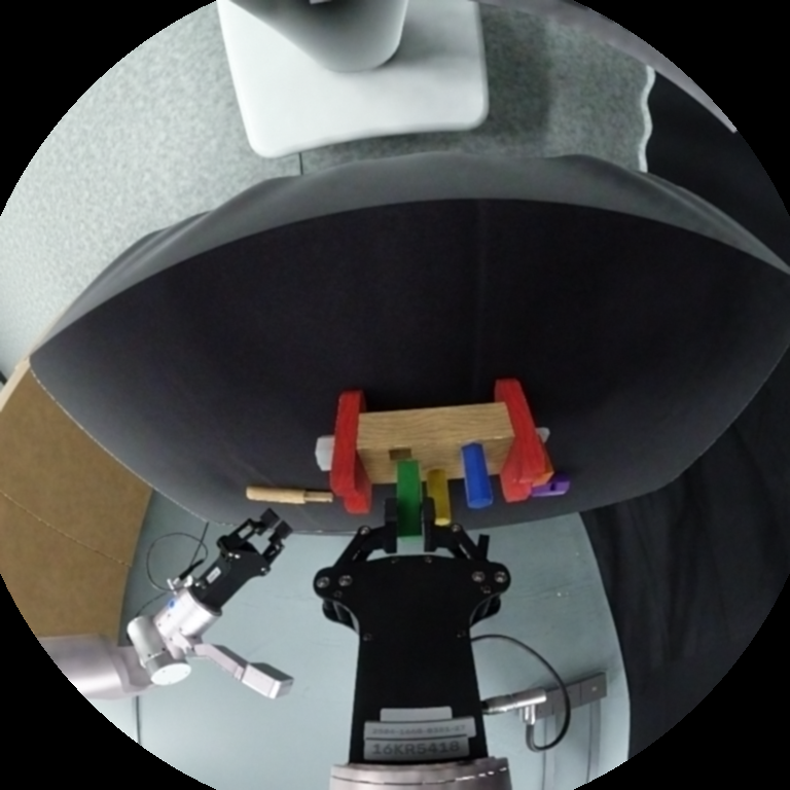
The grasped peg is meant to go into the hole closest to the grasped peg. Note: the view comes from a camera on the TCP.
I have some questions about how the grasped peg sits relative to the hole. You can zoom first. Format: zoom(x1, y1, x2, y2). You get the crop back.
zoom(350, 430, 460, 540)
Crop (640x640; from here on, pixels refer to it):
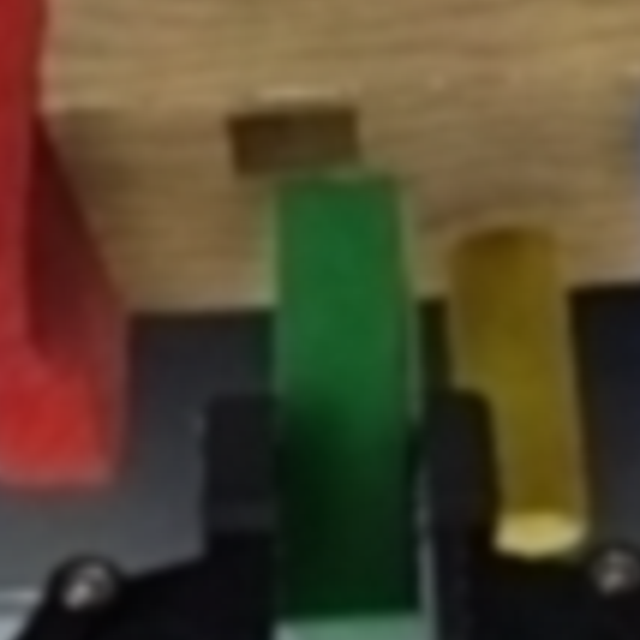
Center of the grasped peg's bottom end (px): x=343, y=202
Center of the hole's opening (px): x=295, y=145
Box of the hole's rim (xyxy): [222, 108, 365, 180]
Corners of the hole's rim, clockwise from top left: x=222, y=117, x=356, y=108, x=365, y=172, x=239, y=180
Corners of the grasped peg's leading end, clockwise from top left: x=271, y=180, x=397, y=167, x=412, y=223, x=293, y=234
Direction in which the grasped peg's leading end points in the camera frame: [-0.01, -0.76, 0.65]
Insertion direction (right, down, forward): [0.00, -0.75, 0.66]
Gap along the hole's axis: 4 mm
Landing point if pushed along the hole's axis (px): x=342, y=171

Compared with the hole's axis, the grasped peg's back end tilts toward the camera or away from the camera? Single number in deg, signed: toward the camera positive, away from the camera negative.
-1

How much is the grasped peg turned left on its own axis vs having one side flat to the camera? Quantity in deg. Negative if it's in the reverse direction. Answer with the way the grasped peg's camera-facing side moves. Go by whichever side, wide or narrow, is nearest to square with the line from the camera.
+8

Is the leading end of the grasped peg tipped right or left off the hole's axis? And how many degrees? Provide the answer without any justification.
0 degrees

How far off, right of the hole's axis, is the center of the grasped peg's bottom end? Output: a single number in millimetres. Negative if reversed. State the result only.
+6

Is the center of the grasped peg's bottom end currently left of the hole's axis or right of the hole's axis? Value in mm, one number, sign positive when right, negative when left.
+6

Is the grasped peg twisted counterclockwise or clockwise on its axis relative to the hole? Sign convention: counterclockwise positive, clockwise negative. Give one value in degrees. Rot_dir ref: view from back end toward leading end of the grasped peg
+4

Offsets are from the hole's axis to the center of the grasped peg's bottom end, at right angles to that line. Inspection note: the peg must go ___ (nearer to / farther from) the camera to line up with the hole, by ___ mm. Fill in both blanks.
Nearer to, 7 mm

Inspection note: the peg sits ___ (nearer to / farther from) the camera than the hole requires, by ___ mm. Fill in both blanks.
Farther from, 7 mm
